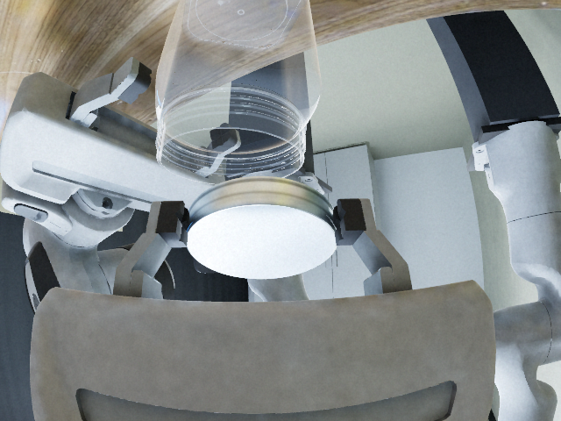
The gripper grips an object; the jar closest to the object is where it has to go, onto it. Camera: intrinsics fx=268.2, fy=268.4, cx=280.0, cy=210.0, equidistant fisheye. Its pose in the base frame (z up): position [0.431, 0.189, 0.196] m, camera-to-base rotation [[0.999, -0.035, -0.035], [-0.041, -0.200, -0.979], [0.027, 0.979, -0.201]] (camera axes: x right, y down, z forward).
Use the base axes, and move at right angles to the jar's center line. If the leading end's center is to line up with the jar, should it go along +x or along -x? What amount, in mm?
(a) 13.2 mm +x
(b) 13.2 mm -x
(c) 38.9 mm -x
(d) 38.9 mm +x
b

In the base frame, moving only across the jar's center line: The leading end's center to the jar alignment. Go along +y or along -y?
+y

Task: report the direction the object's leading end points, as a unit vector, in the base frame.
[-0.03, -0.42, -0.91]

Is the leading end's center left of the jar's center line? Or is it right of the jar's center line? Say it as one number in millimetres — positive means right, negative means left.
16.9

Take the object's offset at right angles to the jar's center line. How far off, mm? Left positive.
-16.9 mm

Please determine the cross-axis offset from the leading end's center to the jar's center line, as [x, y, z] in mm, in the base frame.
[-13.2, 23.5, 0.0]

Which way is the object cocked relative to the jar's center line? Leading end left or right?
right

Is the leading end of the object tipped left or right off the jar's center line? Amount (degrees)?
2° right

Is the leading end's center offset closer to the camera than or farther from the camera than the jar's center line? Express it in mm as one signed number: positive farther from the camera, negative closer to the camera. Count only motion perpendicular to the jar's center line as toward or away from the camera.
21.0

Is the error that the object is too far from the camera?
Yes

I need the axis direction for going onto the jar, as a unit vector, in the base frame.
[0.00, 0.00, -1.00]

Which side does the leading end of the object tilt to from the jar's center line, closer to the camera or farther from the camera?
farther

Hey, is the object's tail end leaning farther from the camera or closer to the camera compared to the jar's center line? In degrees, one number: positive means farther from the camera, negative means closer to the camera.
-25
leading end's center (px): (261, 227)
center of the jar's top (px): (230, 163)
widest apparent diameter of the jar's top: 148 px
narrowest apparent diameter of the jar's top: 58 px
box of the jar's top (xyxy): [157, 127, 304, 185]
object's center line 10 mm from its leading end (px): (261, 242)
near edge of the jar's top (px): (225, 126)
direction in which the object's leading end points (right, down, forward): [-0.04, -0.80, 0.60]
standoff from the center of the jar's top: 30.0 mm
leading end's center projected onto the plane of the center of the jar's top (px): (260, 176)
